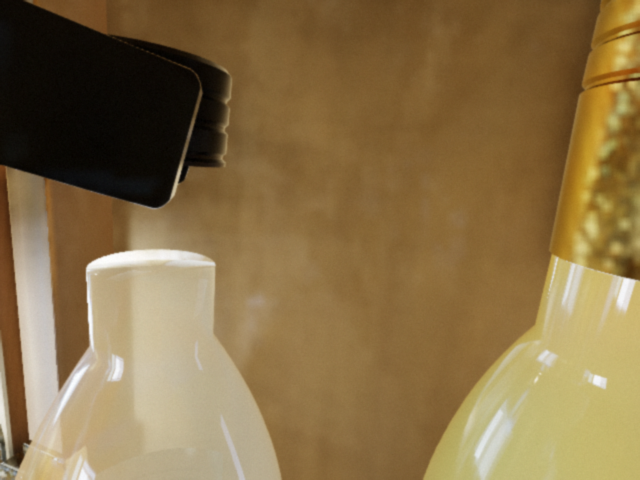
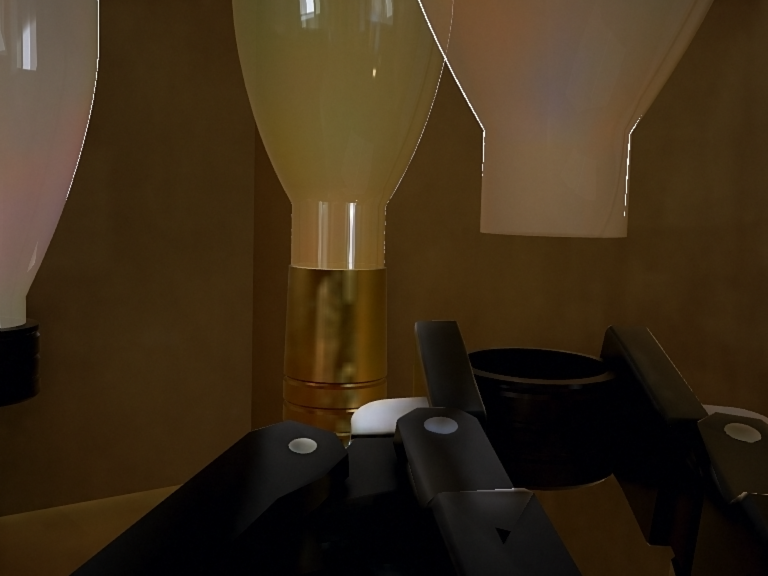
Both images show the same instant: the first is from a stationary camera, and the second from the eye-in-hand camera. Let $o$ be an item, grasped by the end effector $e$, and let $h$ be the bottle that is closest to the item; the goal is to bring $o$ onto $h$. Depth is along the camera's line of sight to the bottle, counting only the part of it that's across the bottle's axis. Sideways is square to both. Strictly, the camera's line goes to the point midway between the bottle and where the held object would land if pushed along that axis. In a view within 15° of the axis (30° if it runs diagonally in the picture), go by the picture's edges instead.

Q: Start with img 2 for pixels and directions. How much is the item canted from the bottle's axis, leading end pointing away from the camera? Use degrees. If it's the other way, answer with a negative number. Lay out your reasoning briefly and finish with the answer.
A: Leading end at [534, 362]
10 mm back along its center line: [531, 418]
If it were straight, that would be at [532, 419]
The difference has a component of 0.5 px farther from the camera
At about 1.3 px/mm, that's 0.5 / 1.3 = 0.4 mm
Its tail end leans asin(0.4 / 10) = 2° that way, so its leading end points closer to the camera
Answer: -2
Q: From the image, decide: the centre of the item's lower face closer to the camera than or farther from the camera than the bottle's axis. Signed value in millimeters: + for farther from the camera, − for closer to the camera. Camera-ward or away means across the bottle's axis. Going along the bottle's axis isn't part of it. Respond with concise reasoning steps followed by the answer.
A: Img 2: leading end at [534, 362], bottle at [552, 234]
Img 1: leading end at [146, 158], bottle at [154, 264]
Let g be the gap along the axis, d the offset away from img 2's camera, and s the offset to the right in img 2
s ≈ -2.1 mm
In img 2 it looks 22.5 mm out along the axis: 1.0 g - 0.03 d = 22.5
In img 1 it looks -1.4 mm across the axis (right is positive): 1.0 d - 0.09 s = -1.4
Solving: g = 22.5 mm, d = -1.6 mm
Answer: -1.6
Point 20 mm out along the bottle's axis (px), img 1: [154, 170]
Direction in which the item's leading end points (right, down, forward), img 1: [-0.13, 0.97, 0.21]
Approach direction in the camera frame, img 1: [-0.09, 0.97, 0.22]
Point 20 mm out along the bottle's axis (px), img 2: [547, 347]
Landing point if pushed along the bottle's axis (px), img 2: [540, 234]
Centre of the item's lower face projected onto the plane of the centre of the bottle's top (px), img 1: [147, 268]
